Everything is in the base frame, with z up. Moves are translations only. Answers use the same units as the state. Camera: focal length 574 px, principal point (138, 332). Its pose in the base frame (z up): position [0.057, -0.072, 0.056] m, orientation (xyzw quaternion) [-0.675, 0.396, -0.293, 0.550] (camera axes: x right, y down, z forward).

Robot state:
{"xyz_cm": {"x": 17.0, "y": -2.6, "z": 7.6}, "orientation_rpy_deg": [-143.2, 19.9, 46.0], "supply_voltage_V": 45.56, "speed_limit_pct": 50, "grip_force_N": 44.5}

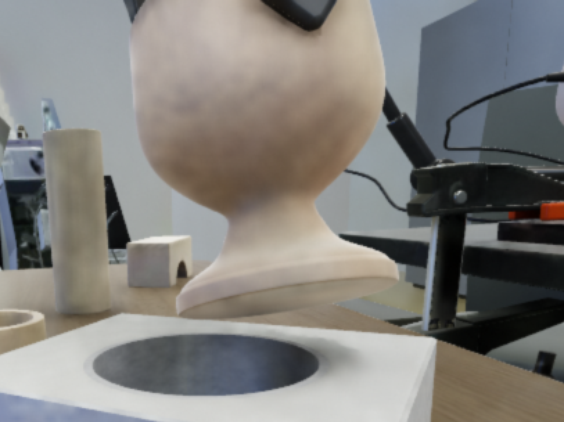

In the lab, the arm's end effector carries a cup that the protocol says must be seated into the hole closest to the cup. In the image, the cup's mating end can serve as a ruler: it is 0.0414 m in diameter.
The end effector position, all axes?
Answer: {"x": 17.0, "y": -2.6, "z": 7.6}
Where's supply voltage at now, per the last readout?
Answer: 45.56 V
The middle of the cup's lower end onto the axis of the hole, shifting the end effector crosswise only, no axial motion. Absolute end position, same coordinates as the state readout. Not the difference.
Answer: {"x": 16.3, "y": -1.2, "z": 7.6}
